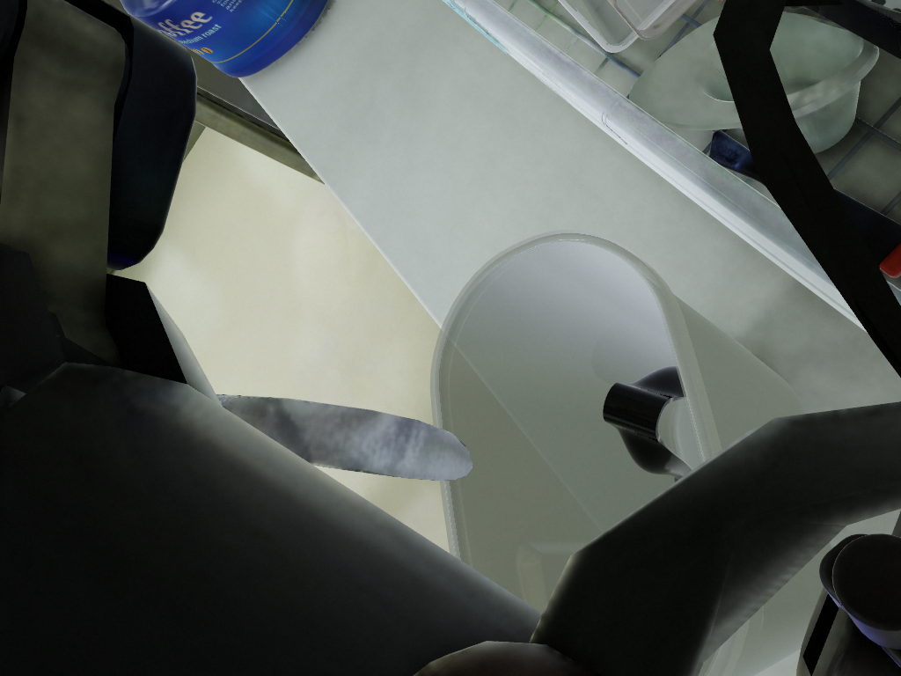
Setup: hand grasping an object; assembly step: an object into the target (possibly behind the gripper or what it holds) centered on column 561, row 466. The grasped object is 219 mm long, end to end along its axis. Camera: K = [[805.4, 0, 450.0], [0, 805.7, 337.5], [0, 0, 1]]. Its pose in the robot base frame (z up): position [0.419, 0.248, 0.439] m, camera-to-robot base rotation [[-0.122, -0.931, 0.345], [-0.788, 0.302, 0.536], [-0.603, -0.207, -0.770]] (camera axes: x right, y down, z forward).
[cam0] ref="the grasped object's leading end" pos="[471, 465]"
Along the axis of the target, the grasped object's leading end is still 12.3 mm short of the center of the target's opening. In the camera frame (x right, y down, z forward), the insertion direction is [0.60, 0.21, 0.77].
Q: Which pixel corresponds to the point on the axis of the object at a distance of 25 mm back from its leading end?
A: [420, 458]

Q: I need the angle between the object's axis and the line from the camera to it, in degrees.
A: 41°

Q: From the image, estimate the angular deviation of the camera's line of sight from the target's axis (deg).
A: 30°

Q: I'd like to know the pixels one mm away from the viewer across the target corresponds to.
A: 2.7

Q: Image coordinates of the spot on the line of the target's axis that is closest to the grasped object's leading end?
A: [542, 463]

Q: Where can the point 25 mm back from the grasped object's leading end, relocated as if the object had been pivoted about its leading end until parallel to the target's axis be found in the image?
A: [425, 459]

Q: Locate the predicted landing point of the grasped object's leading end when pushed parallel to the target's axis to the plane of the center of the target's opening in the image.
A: [491, 468]

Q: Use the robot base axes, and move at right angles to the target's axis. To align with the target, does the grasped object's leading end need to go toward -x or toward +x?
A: -x

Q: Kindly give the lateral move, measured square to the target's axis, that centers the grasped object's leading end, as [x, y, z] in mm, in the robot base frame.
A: [-5.2, -27.6, 0.0]

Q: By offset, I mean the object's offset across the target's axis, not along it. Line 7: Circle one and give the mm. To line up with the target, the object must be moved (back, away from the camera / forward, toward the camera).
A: Forward, toward the camera, 28 mm

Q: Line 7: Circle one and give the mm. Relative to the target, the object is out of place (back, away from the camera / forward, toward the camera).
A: Back, away from the camera, 28 mm

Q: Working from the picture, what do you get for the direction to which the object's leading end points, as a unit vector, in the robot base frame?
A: [-0.03, -0.08, -1.00]

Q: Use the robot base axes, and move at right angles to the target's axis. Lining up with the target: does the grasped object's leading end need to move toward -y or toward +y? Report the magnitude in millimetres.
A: -y, 28 mm

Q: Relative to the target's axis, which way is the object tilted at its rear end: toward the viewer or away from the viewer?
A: away

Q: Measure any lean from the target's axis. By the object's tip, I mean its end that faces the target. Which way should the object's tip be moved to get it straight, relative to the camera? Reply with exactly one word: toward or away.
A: away
